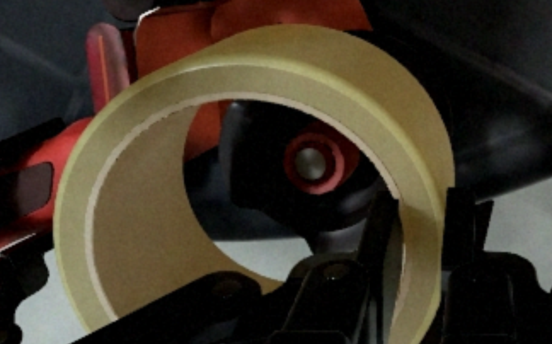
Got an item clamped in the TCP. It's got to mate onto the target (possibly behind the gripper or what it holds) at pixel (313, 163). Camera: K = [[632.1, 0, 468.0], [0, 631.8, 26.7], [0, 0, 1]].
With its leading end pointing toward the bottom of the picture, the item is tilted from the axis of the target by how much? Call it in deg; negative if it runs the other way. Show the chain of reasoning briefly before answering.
Leading end at [301, 173]
30 mm back along its center line: [272, 216]
If it were straight, that would be at [259, 209]
The difference has a component of 6.5 px toward the bottom of the picture
At about 3.52 px/mm, that's 6.5 / 3.52 = 1.8 mm
Its tail end leans asin(1.8 / 30) = 3° that way, so its leading end points toward the top of the picture
=> -3
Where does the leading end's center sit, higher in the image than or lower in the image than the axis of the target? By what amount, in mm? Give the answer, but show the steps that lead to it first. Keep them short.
Leading end at [301, 173], target at [313, 163]
Gap along the axis ≈ 13.7 mm
Pushed straight on, it lands at [317, 160]
Its miss has a component of 3.0 px toward the top of the picture
Scale that way ≈ 2.84 px/mm
Offset = 3.0 / 2.84 = 1.1 mm
=> 1.1 mm higher
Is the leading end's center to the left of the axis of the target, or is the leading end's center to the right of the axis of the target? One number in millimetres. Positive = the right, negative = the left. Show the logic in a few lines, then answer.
Leading end at [301, 173], target at [313, 163]
Gap along the axis ≈ 13.7 mm
Pushed straight on, it lands at [317, 160]
Its miss has a component of 3.6 px to the right
Scale that way ≈ 2.8 px/mm
Offset = 3.6 / 2.8 = 1.3 mm
=> 1.3
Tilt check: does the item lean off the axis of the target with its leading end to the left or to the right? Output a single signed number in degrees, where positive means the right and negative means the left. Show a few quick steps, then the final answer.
Leading end at [301, 173]
30 mm back along its center line: [272, 216]
If it were straight, that would be at [259, 209]
The difference has a component of 12.6 px to the right
At about 3.47 px/mm, that's 12.6 / 3.47 = 3.6 mm
Its tail end leans asin(3.6 / 30) = 7° that way, so its leading end points to the left
=> -7
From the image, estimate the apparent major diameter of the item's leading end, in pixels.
306
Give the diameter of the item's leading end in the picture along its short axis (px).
285
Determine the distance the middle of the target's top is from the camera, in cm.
22.8 cm
